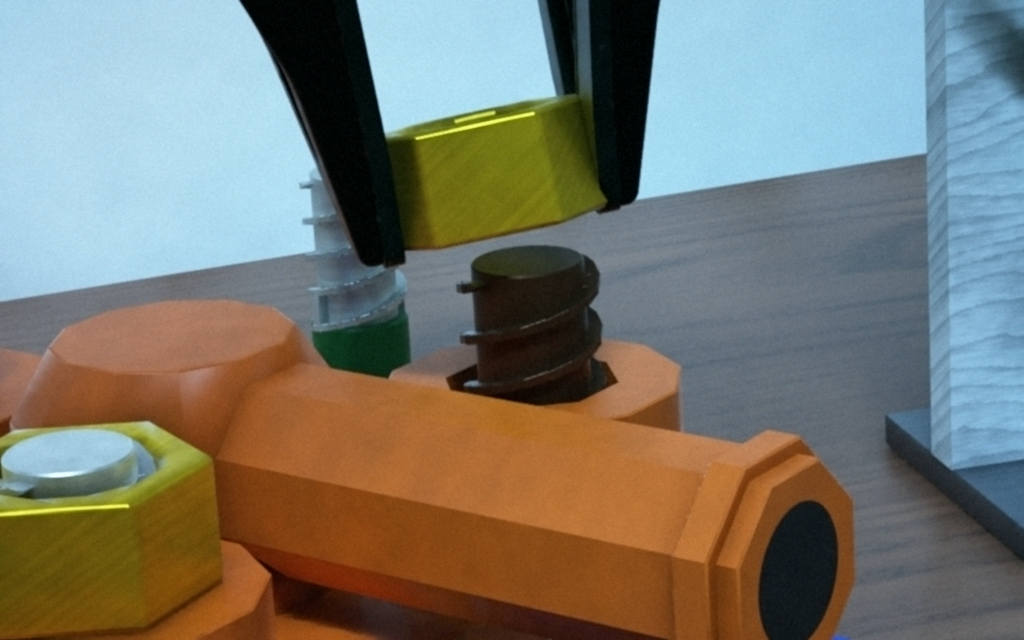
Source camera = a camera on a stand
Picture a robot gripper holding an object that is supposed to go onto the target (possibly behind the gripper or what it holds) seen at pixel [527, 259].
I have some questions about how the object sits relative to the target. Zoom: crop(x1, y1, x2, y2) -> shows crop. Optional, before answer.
crop(300, 40, 630, 370)
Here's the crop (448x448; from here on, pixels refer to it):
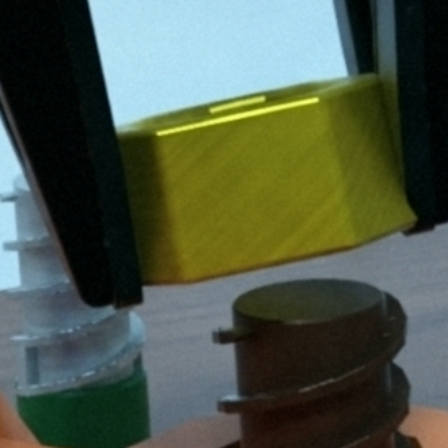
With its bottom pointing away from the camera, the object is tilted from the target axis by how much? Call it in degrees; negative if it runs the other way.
-10.4
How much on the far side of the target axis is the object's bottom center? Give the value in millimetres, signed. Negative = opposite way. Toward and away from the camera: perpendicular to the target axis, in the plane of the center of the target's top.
0.5
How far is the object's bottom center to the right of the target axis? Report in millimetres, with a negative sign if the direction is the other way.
-3.8
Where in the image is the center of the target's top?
[308, 298]
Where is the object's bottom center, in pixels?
[268, 255]
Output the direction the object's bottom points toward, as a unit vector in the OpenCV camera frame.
[0.21, 0.97, 0.12]
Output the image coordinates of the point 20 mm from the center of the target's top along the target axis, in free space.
[297, 110]
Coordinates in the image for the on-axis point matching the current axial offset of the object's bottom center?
[305, 254]
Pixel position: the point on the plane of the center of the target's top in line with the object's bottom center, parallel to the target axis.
[271, 299]
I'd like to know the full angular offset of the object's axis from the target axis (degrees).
13.4°
